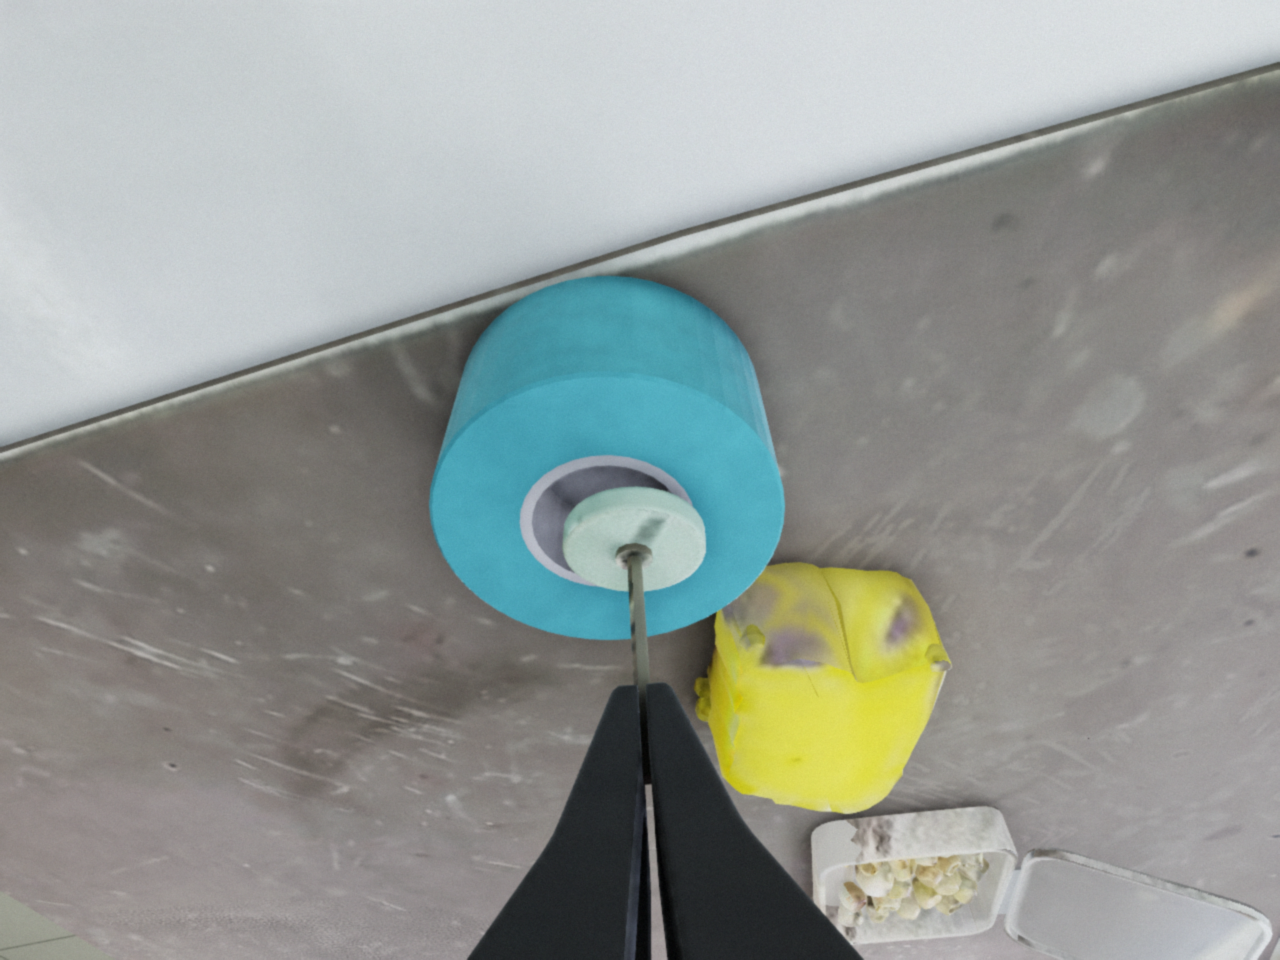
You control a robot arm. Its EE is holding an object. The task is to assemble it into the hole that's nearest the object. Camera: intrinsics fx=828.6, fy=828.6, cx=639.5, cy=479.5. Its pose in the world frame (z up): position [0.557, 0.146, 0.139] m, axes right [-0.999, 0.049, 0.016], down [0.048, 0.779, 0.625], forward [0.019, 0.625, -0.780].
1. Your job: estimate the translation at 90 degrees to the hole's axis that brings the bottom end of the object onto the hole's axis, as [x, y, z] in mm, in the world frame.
[4.4, 1.2, 0.0]
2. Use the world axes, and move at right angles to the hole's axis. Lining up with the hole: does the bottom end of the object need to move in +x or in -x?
+x
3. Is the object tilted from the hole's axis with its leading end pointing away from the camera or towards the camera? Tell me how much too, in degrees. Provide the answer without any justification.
11° towards
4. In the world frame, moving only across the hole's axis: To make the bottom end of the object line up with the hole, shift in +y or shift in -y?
+y
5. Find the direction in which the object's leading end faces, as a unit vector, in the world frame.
[-0.02, -0.18, -0.98]
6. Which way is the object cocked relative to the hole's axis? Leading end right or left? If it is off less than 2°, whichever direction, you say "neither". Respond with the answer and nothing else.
neither
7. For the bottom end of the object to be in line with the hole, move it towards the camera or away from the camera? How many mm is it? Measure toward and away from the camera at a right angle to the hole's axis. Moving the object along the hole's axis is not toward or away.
1.5 mm away
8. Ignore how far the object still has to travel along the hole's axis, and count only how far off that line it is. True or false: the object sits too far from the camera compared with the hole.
False
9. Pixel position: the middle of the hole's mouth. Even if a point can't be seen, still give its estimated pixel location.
(608, 525)
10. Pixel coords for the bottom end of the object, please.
(634, 530)
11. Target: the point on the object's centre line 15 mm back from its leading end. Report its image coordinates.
(634, 609)
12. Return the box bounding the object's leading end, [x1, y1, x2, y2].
[564, 484, 704, 569]
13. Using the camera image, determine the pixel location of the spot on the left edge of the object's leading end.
(563, 529)
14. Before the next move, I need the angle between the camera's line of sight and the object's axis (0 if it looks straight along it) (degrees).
53
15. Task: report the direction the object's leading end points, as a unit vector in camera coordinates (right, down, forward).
[0.00, -0.76, 0.65]
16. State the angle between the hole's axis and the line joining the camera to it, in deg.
42
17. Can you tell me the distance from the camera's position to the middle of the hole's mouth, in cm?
13.8 cm
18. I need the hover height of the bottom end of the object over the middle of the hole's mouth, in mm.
2.8
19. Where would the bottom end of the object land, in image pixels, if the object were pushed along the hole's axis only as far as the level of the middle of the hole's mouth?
(634, 518)
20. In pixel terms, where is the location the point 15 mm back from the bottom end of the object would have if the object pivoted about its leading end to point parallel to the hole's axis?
(635, 597)
